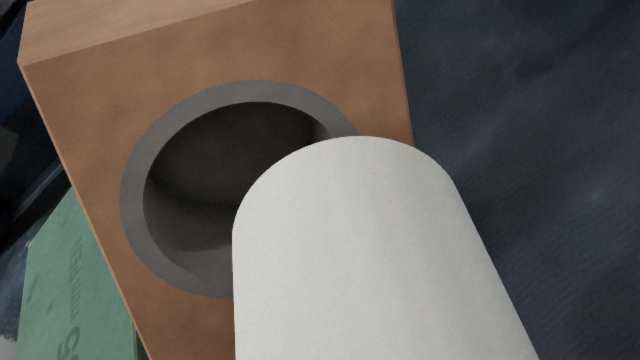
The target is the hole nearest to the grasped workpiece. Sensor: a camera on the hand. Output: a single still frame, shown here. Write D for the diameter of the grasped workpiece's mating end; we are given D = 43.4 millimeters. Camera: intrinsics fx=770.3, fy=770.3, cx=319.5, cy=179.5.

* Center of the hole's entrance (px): (249, 197)
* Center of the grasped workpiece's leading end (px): (348, 234)
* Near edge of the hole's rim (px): (207, 112)
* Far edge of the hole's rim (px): (285, 270)
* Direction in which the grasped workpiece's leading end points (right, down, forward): [-0.12, -0.54, 0.84]
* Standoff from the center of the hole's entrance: 25 mm
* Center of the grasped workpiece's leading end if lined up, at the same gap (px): (274, 266)
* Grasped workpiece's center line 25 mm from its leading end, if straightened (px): (394, 320)
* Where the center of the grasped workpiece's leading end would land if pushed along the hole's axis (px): (313, 170)

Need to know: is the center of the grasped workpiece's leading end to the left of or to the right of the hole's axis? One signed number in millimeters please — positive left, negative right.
-15

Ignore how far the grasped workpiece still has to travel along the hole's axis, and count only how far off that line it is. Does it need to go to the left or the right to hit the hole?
left

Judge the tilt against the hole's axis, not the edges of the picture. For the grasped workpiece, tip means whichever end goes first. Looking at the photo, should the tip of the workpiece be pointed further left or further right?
It should be pointed further left.

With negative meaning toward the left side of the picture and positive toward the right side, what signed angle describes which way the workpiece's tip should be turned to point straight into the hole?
-9°
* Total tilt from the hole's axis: 9 degrees
